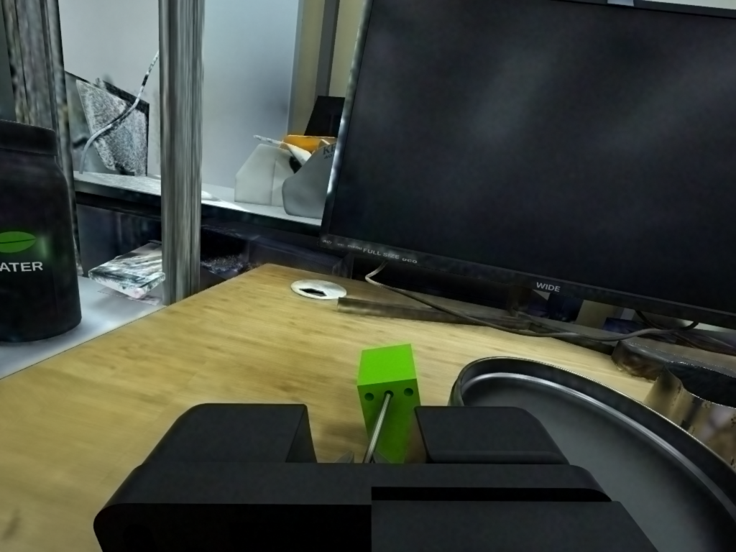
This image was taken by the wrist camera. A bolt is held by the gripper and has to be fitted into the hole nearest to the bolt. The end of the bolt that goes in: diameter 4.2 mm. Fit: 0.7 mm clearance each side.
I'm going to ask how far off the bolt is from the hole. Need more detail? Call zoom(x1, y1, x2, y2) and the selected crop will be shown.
zoom(340, 370, 440, 470)
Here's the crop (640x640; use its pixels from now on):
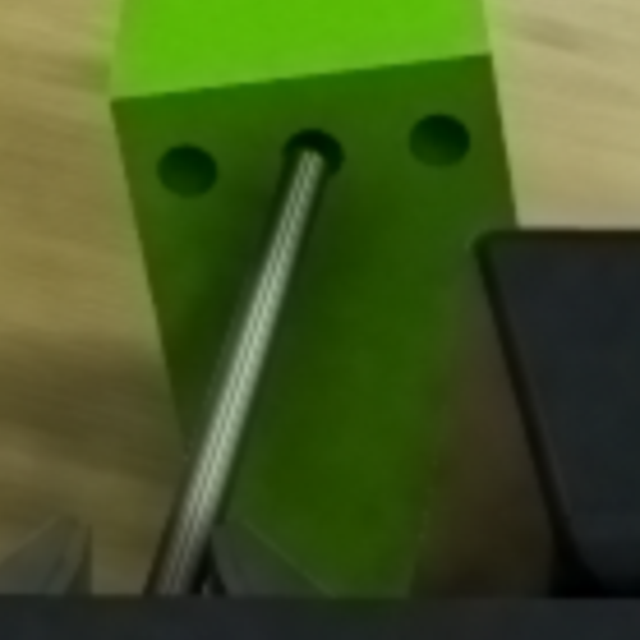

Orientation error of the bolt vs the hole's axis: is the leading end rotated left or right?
right

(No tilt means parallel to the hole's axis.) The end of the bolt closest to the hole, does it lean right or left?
It leans right.

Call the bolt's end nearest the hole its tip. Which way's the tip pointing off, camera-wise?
Toward the camera.

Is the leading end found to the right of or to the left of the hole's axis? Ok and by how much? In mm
0 mm
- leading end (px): (309, 157)
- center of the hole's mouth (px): (312, 156)

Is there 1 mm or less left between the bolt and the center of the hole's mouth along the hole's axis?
yes
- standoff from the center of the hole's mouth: 1 mm
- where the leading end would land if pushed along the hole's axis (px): (309, 152)
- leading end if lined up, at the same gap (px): (312, 161)
